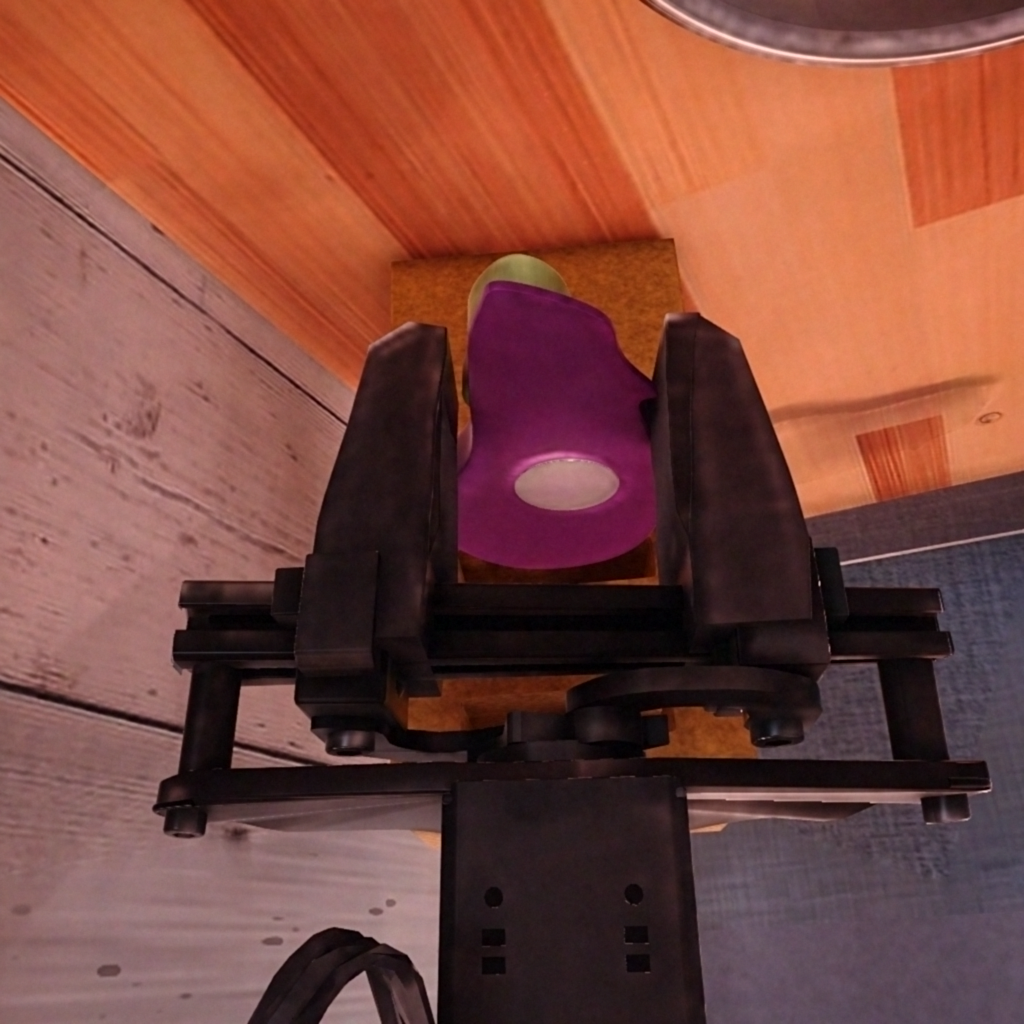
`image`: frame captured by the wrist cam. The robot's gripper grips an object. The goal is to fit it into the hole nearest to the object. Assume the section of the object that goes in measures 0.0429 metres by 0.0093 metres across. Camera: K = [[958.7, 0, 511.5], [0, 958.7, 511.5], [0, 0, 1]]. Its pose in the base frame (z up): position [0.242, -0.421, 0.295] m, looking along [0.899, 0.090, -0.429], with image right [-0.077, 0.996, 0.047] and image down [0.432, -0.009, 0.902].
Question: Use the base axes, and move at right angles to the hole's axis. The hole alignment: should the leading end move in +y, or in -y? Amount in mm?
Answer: +y, 0.8 mm
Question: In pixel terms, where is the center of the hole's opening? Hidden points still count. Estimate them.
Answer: (554, 563)
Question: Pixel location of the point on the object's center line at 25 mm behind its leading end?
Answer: (545, 495)
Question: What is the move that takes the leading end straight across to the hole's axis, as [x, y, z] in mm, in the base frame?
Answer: [-0.1, 0.8, -2.3]
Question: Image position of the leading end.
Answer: (550, 550)
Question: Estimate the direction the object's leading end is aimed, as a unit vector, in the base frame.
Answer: [0.99, 0.15, 0.02]
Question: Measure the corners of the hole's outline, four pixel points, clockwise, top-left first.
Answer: (455, 549), (651, 534), (657, 577), (456, 592)
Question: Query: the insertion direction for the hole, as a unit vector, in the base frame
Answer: [0.99, 0.14, 0.00]
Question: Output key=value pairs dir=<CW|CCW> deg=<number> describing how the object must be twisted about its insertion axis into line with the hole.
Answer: dir=CCW deg=2
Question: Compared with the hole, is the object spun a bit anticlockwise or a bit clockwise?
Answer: clockwise
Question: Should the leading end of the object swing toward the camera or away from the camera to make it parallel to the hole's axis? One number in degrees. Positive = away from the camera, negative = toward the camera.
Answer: 1
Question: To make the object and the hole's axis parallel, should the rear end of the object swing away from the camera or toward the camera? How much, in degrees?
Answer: Toward, 1°
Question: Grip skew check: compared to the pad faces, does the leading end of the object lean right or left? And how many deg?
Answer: Right, 1°
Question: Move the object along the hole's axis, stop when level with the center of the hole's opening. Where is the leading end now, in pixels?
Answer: (551, 573)
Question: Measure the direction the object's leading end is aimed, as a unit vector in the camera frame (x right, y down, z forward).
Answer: [0.08, 0.44, 0.89]
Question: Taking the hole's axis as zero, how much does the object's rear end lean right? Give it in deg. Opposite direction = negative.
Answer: -1
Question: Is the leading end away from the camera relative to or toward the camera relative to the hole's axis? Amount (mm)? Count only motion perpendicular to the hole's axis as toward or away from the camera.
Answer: Toward, 2.3 mm
